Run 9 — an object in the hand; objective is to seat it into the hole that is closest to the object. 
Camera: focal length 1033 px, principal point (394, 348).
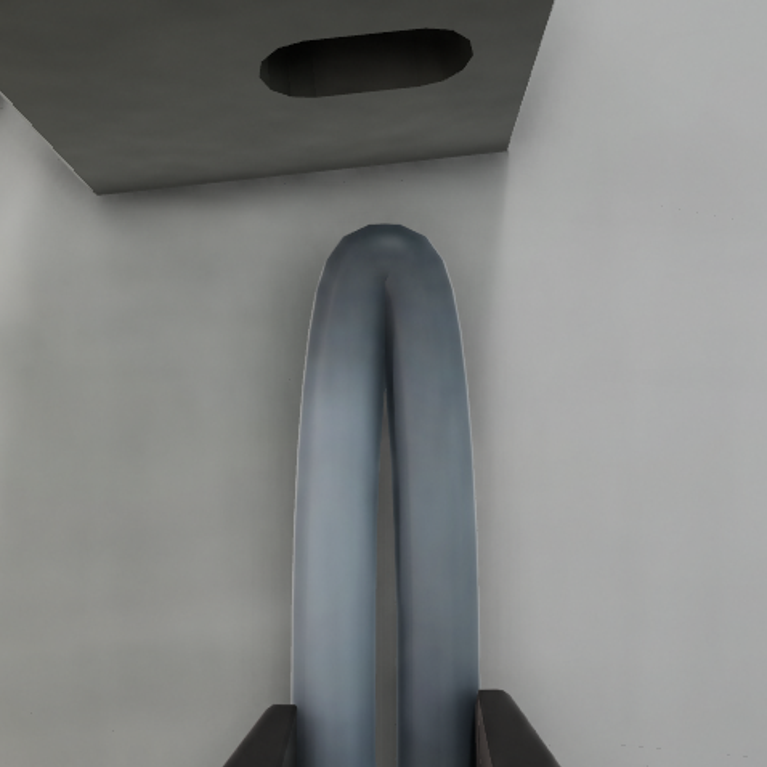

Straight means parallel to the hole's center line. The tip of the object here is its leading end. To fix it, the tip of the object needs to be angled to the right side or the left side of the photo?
It needs to be angled to the left side.

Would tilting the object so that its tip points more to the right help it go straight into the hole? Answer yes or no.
no

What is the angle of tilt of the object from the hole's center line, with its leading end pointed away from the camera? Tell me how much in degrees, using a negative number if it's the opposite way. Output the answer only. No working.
-4

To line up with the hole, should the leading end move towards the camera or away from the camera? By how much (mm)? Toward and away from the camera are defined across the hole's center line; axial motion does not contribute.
towards, 0.6 mm

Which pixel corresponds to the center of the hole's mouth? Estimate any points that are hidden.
(366, 65)

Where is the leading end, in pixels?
(384, 223)

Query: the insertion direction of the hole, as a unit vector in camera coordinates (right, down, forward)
[-0.11, -0.98, 0.16]

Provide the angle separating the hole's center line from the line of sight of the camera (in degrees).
66°

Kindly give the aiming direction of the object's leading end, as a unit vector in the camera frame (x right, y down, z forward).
[0.00, -1.00, 0.09]

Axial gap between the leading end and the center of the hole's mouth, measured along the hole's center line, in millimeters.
18.5 mm

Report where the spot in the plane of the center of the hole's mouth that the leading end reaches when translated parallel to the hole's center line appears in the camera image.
(366, 67)

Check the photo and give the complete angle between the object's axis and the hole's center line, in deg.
7°
